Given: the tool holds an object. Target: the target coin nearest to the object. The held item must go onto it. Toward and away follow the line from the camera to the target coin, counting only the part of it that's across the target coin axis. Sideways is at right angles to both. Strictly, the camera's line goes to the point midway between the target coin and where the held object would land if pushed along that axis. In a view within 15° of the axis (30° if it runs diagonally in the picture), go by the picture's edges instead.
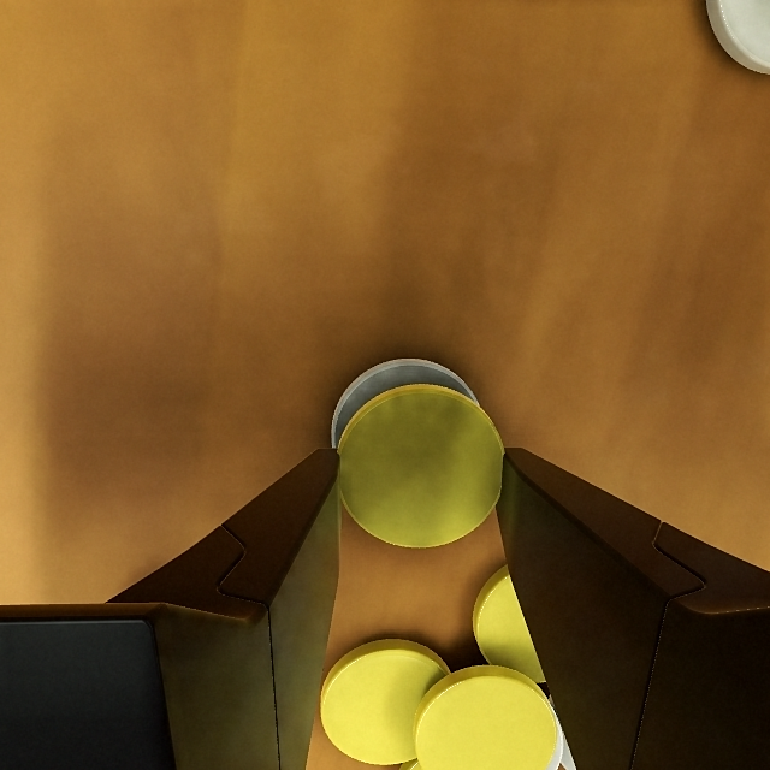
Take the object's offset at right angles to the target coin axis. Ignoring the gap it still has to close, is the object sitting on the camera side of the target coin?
No

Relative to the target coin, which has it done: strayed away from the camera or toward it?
away

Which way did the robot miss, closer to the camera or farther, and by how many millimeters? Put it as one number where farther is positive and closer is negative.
+2 mm

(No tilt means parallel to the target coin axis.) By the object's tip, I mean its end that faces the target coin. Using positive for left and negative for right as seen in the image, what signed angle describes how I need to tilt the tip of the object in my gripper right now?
3.7°

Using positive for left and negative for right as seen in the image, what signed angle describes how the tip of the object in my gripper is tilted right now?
-3.7°
